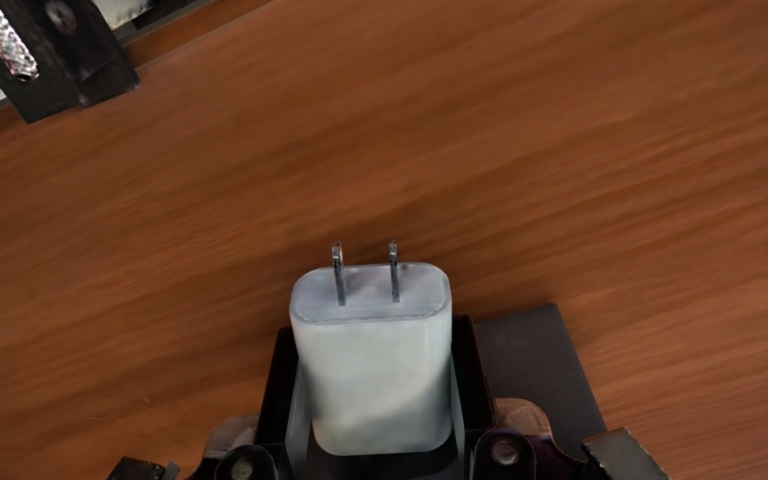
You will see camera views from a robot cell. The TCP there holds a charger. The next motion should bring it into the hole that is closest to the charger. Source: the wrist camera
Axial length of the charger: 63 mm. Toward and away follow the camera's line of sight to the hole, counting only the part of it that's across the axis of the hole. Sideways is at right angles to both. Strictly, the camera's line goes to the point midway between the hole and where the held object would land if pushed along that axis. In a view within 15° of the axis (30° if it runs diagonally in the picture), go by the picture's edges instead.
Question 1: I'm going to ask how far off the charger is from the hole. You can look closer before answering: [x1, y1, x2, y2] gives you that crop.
[140, 100, 520, 480]
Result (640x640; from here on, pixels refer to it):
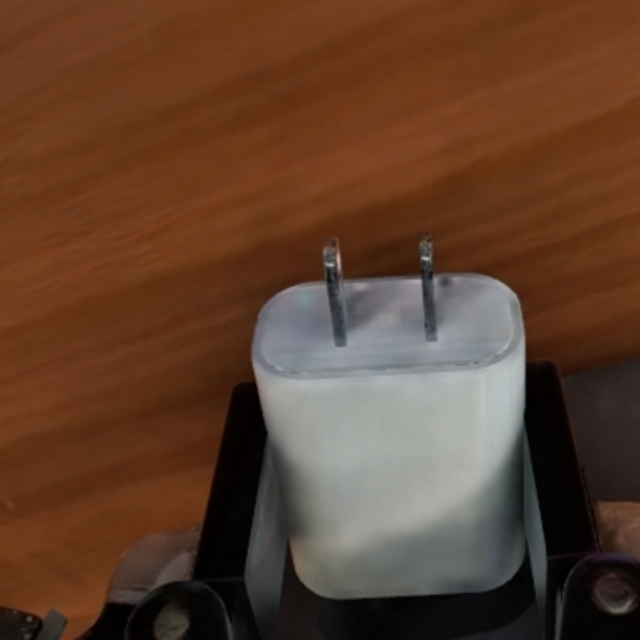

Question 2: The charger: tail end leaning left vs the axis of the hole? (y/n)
no

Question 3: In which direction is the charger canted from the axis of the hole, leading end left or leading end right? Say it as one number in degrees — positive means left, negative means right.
+14

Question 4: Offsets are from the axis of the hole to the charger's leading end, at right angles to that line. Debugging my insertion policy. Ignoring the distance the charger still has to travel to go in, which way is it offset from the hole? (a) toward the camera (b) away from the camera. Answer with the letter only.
b

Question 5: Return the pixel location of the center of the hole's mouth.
(425, 580)

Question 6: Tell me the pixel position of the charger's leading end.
(409, 539)

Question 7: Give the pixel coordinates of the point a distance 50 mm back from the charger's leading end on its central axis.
(385, 307)

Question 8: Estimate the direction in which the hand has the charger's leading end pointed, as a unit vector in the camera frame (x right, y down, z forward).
[0.07, 0.83, 0.55]

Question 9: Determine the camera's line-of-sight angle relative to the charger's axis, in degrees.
39°

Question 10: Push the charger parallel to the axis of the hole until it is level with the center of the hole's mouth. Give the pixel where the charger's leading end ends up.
(423, 566)

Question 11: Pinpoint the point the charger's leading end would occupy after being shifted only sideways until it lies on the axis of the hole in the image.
(411, 552)

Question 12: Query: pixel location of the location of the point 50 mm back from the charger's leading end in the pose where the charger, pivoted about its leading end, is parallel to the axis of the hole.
(295, 323)
